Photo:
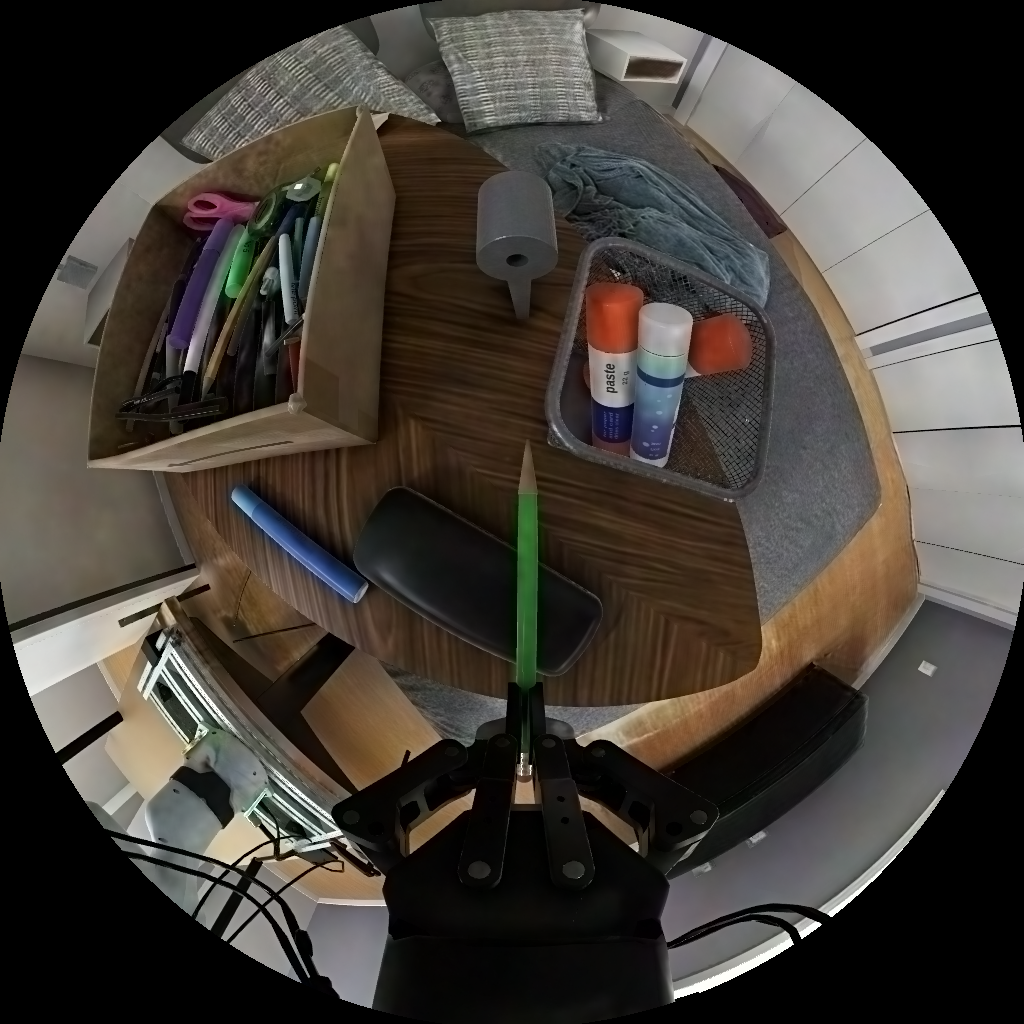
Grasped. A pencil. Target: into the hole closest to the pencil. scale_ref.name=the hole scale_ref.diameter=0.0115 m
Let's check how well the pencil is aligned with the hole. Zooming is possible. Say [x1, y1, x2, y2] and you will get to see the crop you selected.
[260, 160, 680, 580]
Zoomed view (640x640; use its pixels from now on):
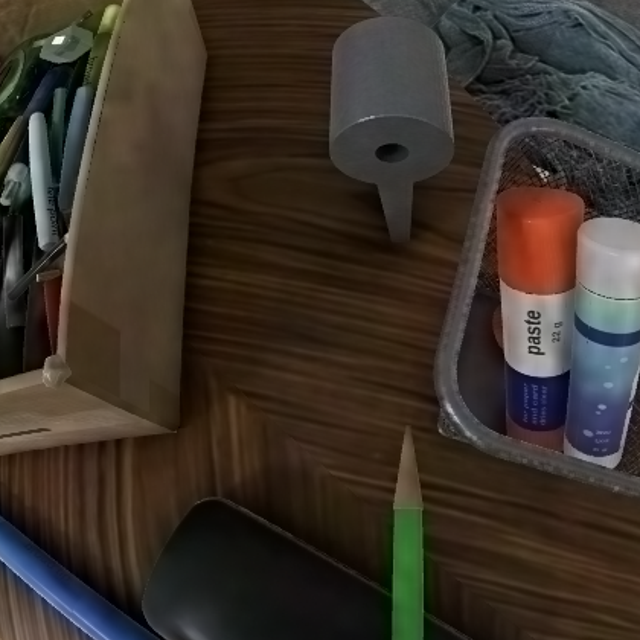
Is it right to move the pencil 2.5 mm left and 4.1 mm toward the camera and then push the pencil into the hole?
No. Tilt the pencil's rear end 4 degrees away from the camera, pivoting on its leading end. Then make that move, and push it straight in.
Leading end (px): [408, 425]
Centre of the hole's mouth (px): [392, 153]
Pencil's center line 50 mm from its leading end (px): [407, 593]
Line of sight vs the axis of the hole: 53 degrees
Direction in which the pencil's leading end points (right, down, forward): [0.00, -1.00, 0.00]
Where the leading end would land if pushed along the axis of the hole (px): [399, 159]
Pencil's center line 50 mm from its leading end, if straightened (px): [411, 591]
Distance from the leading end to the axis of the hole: 4.8 mm
